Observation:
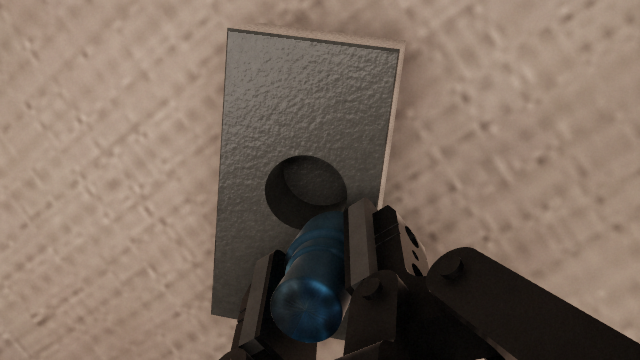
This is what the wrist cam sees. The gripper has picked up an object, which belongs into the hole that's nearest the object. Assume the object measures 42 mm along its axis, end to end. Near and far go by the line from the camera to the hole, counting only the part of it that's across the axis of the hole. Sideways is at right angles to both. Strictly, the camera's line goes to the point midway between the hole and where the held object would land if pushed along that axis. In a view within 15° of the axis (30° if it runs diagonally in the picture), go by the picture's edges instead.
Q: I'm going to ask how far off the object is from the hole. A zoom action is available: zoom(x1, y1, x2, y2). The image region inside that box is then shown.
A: zoom(210, 120, 450, 360)
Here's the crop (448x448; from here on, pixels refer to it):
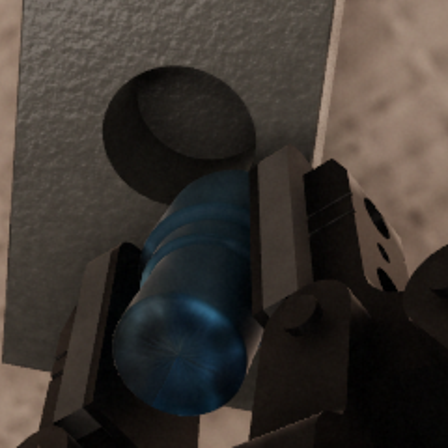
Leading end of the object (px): (240, 238)
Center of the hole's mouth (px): (178, 137)
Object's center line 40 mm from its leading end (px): (189, 351)
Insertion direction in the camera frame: [0.18, -0.28, 0.94]
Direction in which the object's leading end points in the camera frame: [0.19, -0.26, 0.95]
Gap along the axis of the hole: 11 mm
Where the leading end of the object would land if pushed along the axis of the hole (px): (251, 212)
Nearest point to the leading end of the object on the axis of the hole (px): (163, 159)
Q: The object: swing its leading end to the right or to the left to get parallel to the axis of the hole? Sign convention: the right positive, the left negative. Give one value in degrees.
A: -1
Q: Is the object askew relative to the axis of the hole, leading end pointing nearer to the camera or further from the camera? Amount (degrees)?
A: Further, 1°
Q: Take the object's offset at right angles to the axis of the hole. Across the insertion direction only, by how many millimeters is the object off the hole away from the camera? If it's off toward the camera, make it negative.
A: +6 mm
